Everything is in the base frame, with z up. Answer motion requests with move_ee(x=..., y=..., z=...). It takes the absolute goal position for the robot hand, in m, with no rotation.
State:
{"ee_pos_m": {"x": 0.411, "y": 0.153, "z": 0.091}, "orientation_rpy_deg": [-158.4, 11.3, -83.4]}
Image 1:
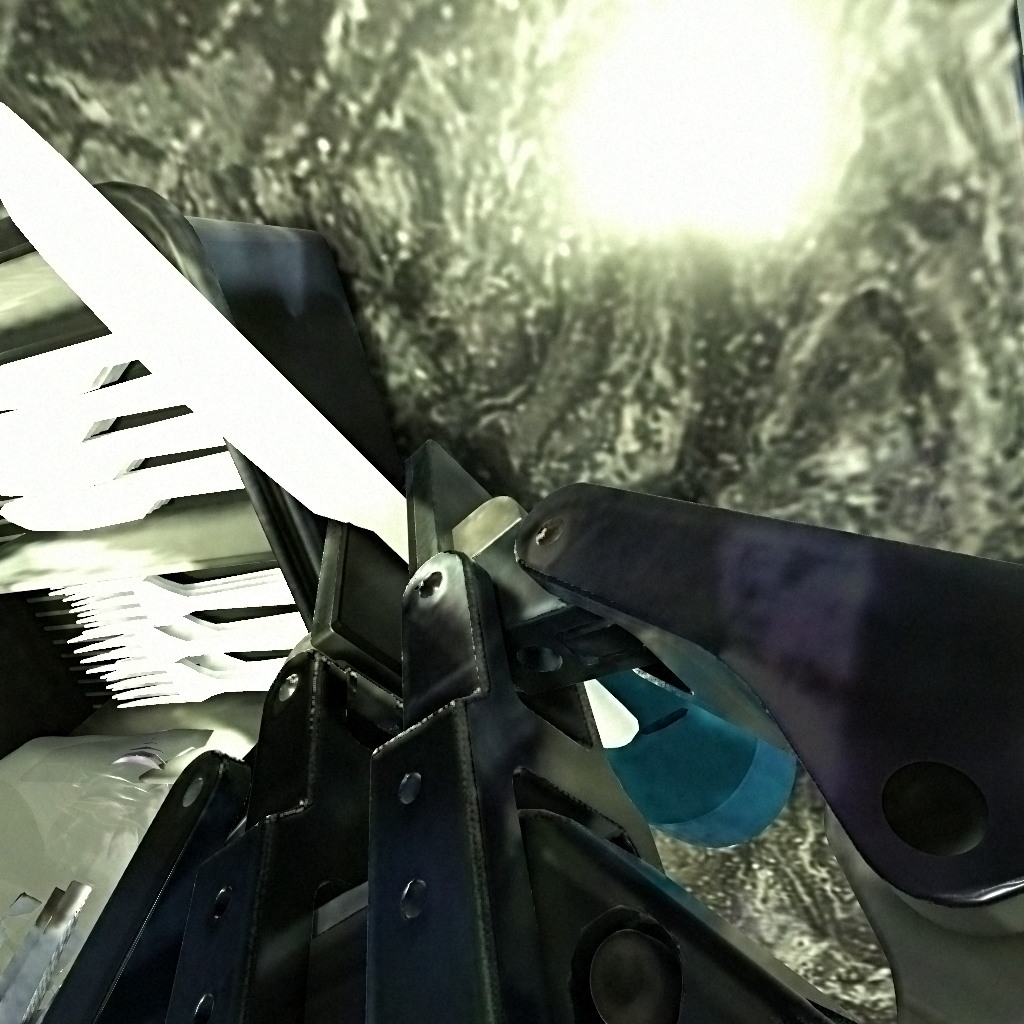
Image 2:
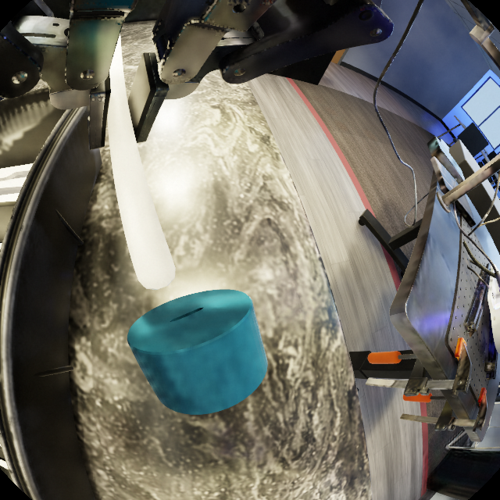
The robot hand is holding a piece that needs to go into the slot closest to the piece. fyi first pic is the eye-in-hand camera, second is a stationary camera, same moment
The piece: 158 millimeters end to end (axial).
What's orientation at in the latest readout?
[-158.4, 11.3, -83.4]
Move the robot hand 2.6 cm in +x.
move_ee(x=0.437, y=0.153, z=0.091)
